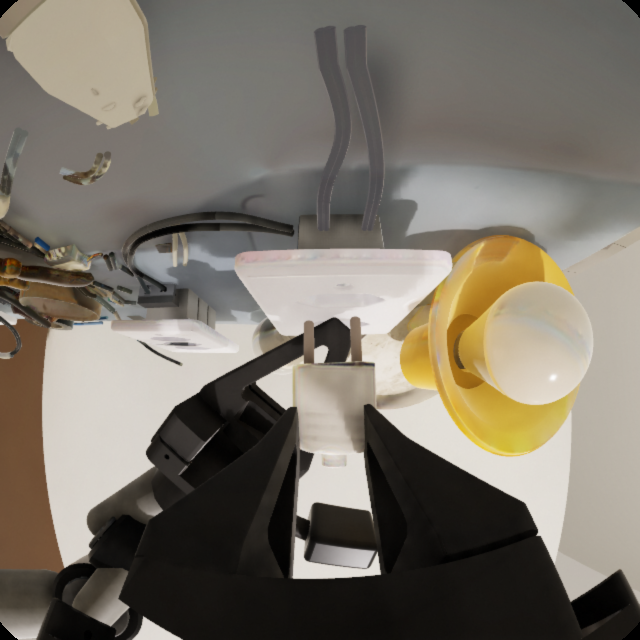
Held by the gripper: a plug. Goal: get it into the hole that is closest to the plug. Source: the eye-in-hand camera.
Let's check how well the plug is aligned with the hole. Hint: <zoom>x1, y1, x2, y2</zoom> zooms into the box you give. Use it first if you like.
<zoom>220, 210, 510, 500</zoom>
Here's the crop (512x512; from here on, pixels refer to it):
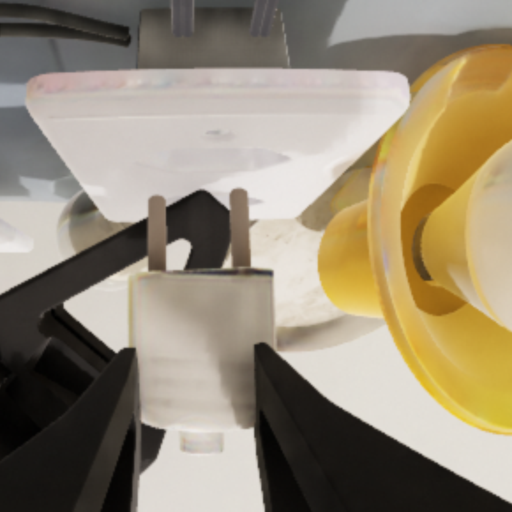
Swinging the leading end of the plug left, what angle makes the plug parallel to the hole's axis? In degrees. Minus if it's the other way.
0.0
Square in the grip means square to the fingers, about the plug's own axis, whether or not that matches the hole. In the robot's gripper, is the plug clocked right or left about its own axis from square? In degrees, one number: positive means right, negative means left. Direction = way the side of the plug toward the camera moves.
-15.6
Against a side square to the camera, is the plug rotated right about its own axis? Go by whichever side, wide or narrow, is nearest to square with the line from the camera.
No
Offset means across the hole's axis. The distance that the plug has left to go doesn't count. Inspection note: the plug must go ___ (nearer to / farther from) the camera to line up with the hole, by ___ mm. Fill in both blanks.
Farther from, 3.3 mm
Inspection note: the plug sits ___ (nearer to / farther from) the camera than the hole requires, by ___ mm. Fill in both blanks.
Nearer to, 3.3 mm
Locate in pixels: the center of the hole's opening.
[214, 161]
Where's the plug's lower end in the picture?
[196, 192]
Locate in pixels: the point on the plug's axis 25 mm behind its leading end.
[199, 299]
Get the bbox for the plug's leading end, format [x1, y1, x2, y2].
[146, 185, 248, 198]
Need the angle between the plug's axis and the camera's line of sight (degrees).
75.9
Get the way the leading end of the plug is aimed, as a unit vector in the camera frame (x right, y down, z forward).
[-0.01, -0.97, 0.24]
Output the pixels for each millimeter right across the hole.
4.1
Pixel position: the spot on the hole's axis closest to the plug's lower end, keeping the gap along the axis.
[215, 194]
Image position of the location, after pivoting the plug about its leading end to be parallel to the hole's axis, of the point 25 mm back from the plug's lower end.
[199, 299]
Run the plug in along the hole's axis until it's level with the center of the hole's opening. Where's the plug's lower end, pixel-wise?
[196, 157]
